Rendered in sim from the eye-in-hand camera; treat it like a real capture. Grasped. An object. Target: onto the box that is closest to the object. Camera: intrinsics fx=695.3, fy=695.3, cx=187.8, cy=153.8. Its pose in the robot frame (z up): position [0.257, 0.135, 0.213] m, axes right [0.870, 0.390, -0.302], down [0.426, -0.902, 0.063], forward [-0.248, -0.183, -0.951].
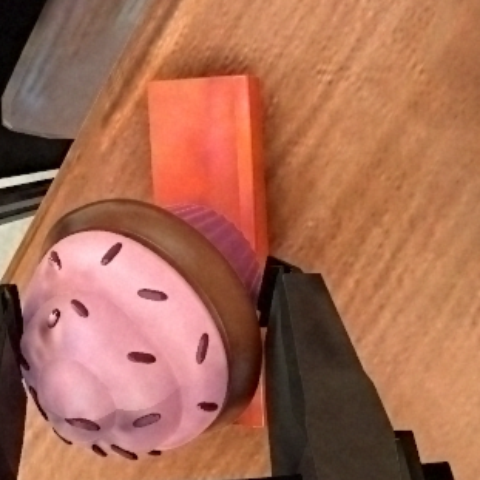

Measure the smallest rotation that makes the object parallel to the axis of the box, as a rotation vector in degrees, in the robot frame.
[-20, 5, 0]

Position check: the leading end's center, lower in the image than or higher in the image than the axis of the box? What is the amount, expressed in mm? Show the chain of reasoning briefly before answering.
Leading end at [202, 263], box at [205, 253]
Gap along the axis ≈ 22.8 mm
Pushed straight on, it lands at [227, 245]
Its miss has a component of 9.3 px toward the top of the picture
Scale that way ≈ 3.79 px/mm
Offset = 9.3 / 3.79 = 2.5 mm
Answer: 2.5 mm higher

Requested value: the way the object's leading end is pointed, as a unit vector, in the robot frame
[0.09, 0.33, -0.94]

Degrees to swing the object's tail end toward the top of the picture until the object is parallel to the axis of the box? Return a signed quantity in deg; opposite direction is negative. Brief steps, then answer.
Leading end at [202, 263]
50 mm back along its center line: [62, 395]
If it were straight, that would be at [114, 330]
The difference has a component of 79.1 px toward the bottom of the picture
At about 5.93 px/mm, that's 79.1 / 5.93 = 13.3 mm
Its tail end leans asin(13.3 / 50) = 15° that way, so its leading end points toward the top of the picture
Answer: 15

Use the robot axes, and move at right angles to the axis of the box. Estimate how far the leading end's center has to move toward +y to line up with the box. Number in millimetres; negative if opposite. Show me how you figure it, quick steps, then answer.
Move to the right ≈ -6.0 mm, along [0.91, 0.41, 0.00]
Move toward the bottom of the picture ≈ 2.5 mm, along [0.41, -0.91, 0.00]
y: -6.0 × 0.41 + 2.5 × -0.91 = -4.7 mm
Answer: -4.7

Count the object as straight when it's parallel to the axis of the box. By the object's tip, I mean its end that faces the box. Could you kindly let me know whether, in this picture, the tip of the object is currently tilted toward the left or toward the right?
The tip is tilted toward the right.

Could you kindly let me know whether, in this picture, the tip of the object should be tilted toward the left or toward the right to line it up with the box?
The tip should be tilted toward the left.

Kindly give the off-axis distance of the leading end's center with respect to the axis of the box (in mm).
6.5
